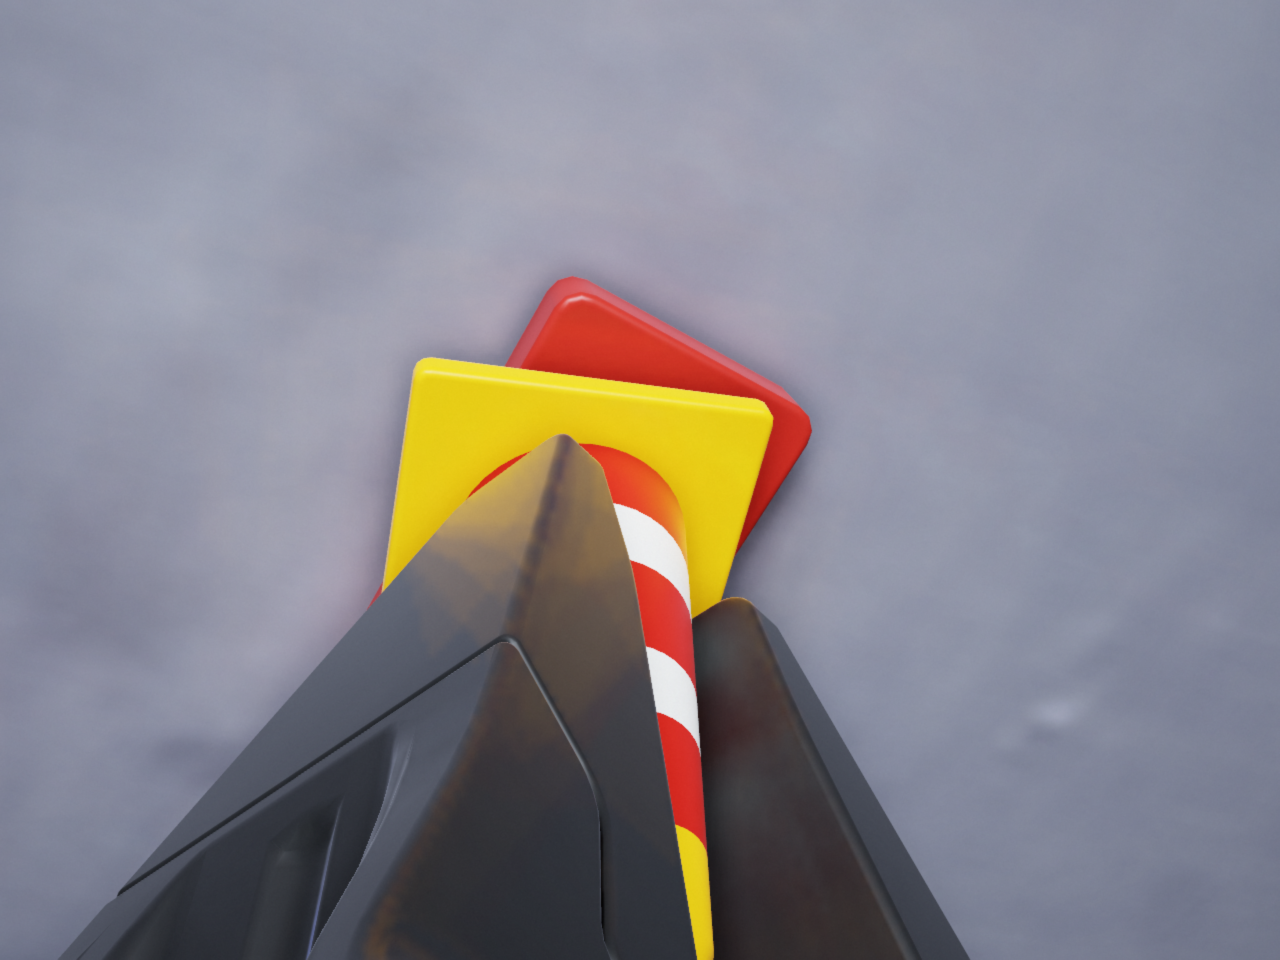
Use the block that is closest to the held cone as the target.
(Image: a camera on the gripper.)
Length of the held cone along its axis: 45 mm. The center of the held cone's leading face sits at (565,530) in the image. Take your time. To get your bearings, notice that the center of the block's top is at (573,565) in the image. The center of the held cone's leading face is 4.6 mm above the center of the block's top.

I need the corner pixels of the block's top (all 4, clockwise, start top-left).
(563,282), (822,419), (581,801), (329,708)
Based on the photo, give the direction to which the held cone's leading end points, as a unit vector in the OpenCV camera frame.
[-0.17, -0.49, 0.85]
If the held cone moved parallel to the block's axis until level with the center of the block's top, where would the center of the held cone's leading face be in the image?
(559,508)
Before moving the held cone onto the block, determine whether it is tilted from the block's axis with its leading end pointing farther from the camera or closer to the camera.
closer
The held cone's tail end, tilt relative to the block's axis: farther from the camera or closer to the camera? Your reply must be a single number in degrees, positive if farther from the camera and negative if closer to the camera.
7
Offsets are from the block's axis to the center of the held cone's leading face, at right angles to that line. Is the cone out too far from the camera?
No
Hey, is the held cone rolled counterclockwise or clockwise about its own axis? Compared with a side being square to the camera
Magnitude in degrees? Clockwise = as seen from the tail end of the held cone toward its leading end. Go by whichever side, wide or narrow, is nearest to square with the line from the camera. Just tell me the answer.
clockwise, 21 degrees
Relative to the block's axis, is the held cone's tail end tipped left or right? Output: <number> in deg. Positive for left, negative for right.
2
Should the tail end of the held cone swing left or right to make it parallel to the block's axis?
right
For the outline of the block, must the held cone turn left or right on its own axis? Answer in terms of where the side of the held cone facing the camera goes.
right
